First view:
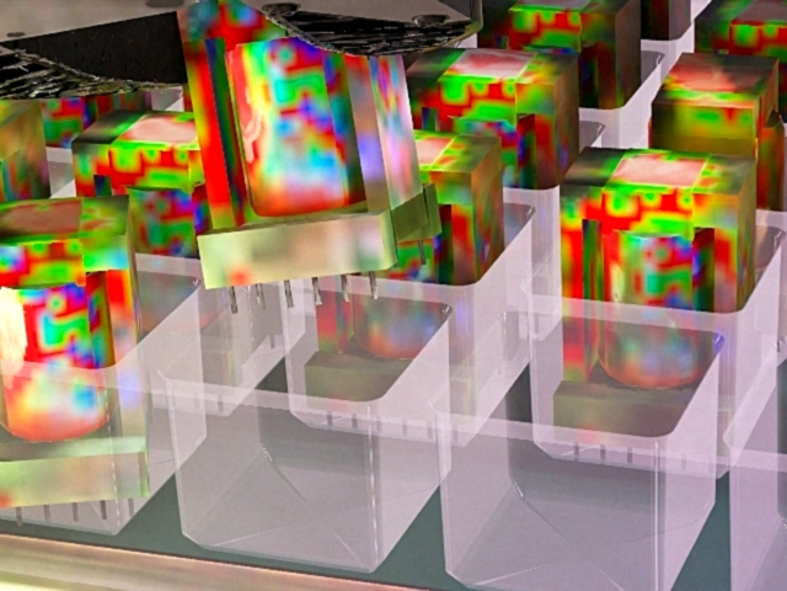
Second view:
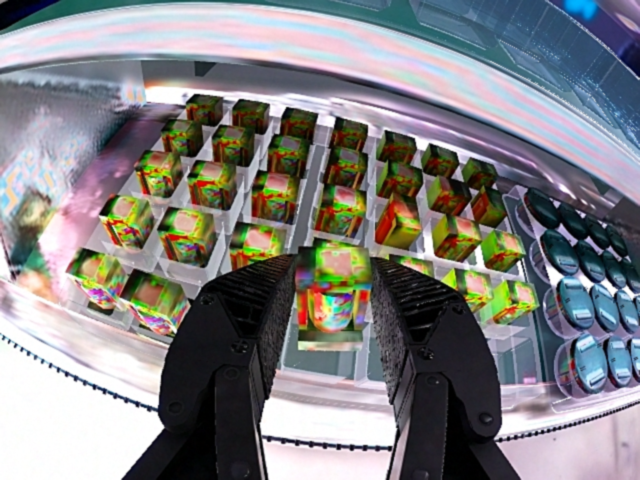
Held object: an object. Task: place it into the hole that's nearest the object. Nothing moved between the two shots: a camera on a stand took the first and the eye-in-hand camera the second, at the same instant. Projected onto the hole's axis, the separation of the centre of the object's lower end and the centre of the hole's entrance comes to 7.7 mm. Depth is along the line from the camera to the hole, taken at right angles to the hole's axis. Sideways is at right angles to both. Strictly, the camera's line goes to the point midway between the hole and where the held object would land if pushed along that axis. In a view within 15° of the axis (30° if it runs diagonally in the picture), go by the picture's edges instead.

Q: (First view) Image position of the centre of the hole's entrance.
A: [308, 339]
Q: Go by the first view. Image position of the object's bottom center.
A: [331, 288]
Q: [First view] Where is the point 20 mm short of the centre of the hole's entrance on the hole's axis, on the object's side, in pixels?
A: [301, 232]
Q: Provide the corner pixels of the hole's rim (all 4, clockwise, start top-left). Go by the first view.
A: [151, 376], [247, 282], [457, 305], [376, 403]
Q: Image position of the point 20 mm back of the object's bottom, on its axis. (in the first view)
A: [313, 174]
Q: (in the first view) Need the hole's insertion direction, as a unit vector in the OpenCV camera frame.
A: [0.05, 0.91, 0.40]
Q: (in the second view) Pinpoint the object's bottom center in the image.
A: [329, 327]
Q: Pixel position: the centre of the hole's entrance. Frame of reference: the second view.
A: [321, 339]
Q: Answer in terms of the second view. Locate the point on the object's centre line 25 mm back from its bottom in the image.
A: [331, 300]
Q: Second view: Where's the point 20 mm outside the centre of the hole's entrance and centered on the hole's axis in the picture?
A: [328, 328]
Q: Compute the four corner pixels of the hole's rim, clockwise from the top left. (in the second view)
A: [292, 301], [357, 314], [351, 378], [279, 366]
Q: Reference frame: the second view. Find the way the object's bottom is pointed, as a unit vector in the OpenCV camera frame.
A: [-0.01, 0.75, 0.66]
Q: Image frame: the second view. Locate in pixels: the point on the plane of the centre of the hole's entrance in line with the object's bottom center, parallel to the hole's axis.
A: [326, 331]
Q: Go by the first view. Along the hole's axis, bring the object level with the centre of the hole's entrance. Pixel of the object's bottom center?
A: [334, 328]
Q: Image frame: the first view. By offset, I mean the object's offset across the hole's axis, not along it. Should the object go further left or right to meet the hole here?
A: left
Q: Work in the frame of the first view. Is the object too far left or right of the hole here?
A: right
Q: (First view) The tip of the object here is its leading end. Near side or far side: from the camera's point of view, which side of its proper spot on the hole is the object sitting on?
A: Far side
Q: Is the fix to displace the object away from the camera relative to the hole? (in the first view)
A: No
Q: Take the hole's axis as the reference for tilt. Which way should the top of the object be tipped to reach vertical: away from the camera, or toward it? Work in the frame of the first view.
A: toward
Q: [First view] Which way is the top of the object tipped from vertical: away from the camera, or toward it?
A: away
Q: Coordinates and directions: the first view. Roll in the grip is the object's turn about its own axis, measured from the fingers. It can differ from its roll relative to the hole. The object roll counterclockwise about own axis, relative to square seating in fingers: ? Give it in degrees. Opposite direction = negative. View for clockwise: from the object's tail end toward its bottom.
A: 2
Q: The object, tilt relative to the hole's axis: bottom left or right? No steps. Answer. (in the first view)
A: Right
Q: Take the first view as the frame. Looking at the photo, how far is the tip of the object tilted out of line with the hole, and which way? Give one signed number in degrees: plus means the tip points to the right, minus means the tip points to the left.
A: 5°
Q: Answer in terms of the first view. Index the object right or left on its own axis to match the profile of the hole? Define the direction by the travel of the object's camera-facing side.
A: Left
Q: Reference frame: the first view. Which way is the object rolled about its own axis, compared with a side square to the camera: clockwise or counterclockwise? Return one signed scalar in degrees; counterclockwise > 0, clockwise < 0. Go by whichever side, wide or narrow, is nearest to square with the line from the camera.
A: -19
